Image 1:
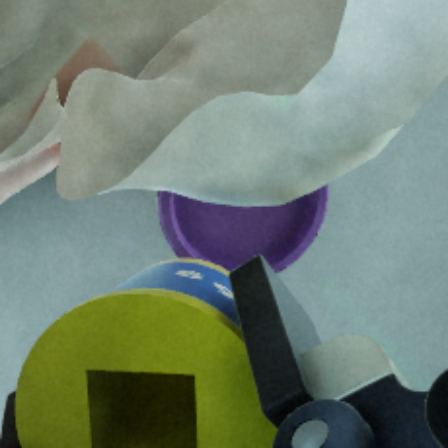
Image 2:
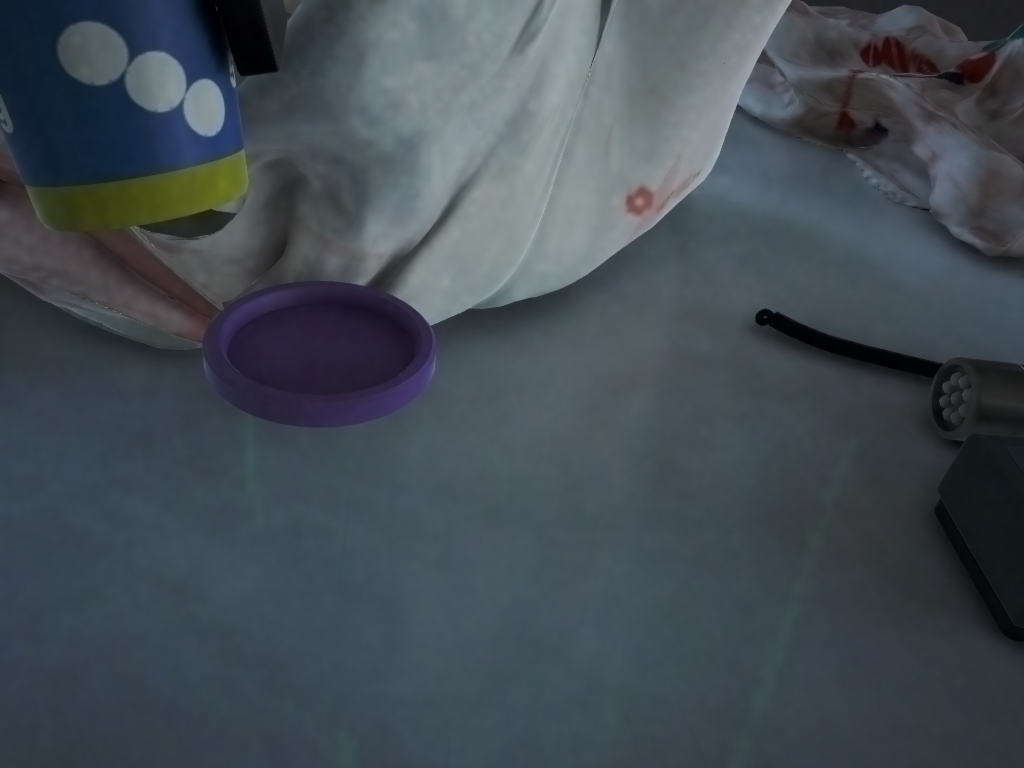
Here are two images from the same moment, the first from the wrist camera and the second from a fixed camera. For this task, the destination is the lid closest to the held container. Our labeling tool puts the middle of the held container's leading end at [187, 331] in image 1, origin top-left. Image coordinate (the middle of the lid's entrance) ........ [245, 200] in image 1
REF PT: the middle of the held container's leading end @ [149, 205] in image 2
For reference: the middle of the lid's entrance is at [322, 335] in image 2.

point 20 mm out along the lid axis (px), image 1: [264, 217]
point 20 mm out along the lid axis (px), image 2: [323, 256]
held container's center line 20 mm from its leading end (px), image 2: [119, 96]
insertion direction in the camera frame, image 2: [-0.13, 0.80, 0.58]
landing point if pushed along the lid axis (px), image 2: [165, 345]
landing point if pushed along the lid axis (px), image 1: [170, 285]

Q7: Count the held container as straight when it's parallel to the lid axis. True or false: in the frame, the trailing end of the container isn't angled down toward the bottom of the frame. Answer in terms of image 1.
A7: True

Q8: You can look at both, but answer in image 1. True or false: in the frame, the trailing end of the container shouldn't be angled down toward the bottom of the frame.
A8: False

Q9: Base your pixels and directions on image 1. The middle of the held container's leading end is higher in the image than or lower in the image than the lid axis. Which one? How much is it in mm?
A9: 25.2 mm lower

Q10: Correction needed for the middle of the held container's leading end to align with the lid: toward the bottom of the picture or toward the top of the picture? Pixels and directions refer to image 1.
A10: up

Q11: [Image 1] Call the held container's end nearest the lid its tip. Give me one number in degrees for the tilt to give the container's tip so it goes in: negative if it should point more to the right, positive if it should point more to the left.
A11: +17°

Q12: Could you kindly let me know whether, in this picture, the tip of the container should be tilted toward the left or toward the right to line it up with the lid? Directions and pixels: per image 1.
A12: The tip should be tilted toward the left.

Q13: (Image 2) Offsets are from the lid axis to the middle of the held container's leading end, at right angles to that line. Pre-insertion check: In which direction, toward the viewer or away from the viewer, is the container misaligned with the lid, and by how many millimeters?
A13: Toward the viewer, 1.8 mm
